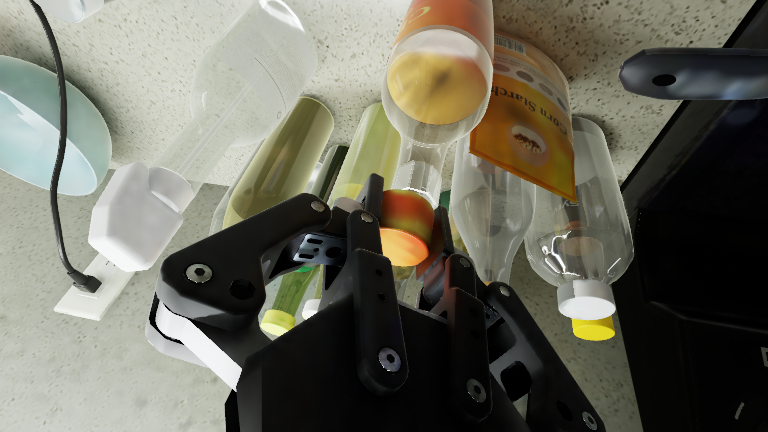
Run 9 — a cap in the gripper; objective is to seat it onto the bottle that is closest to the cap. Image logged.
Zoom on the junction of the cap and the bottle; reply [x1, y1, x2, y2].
[350, 150, 460, 260]
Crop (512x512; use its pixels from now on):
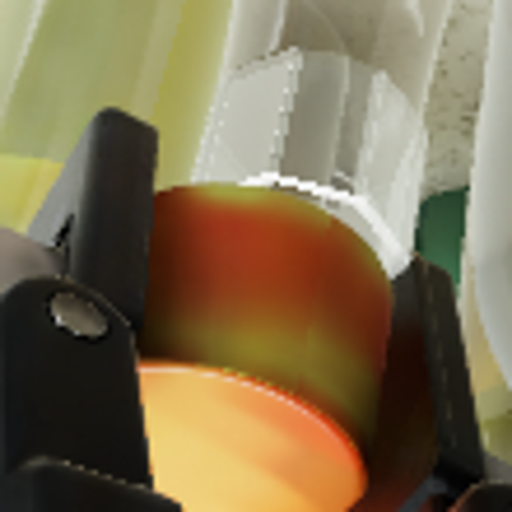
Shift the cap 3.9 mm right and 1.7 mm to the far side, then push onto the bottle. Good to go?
Not yet. Tilt the cap's back end 2 degrees to the near side, pivoting on its leading end. Then make that move, and push it straight on.
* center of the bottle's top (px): [288, 256]
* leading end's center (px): [246, 277]
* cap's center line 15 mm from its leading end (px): [218, 395]
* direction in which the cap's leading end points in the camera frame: [0.22, -0.78, 0.58]
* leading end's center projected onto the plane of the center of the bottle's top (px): [255, 238]
